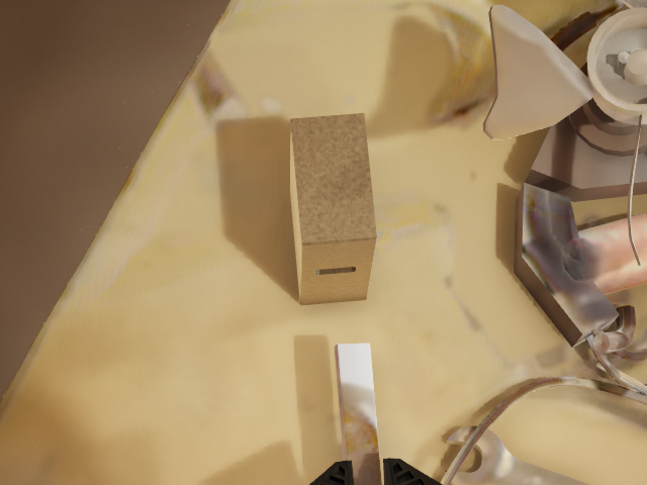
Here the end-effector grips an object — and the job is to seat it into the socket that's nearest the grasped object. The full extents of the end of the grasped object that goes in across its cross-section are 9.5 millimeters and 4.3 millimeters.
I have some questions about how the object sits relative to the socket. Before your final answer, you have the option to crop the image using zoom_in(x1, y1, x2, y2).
zoom_in(260, 235, 510, 485)
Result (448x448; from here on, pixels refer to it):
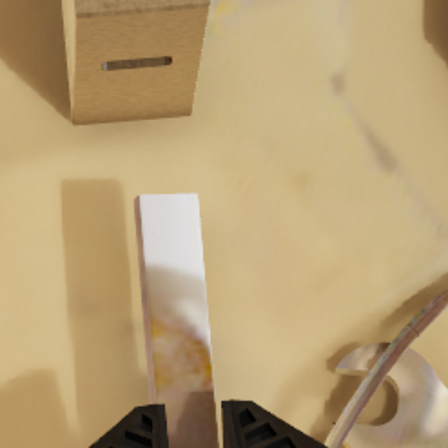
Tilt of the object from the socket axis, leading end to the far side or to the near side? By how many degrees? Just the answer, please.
0.6° to the near side
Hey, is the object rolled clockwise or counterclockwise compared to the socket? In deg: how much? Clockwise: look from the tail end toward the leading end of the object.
10.8° clockwise
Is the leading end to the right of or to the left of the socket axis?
right
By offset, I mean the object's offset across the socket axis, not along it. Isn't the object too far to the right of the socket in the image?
Yes
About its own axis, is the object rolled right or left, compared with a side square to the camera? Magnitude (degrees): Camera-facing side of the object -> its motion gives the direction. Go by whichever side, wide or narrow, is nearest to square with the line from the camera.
13.7° right
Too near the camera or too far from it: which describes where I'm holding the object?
Too far from it.
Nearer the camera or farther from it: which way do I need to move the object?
Nearer the camera.
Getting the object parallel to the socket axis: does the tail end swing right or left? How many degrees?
0.4° right
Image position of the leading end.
(165,196)
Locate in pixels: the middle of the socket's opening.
(136,63)
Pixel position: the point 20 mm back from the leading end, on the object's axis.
(177,328)
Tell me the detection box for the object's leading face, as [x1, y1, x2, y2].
[132, 192, 198, 201]
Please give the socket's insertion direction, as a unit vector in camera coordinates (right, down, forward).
[-0.09, -0.96, 0.27]
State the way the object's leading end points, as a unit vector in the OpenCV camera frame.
[-0.08, -0.96, 0.26]
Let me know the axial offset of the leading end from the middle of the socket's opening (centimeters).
2.02
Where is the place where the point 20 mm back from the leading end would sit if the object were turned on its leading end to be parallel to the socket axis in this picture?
(178,328)
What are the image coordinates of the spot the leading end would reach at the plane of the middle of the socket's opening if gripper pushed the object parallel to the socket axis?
(152,67)
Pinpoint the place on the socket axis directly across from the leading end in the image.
(149,194)
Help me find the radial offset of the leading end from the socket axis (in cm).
0.39
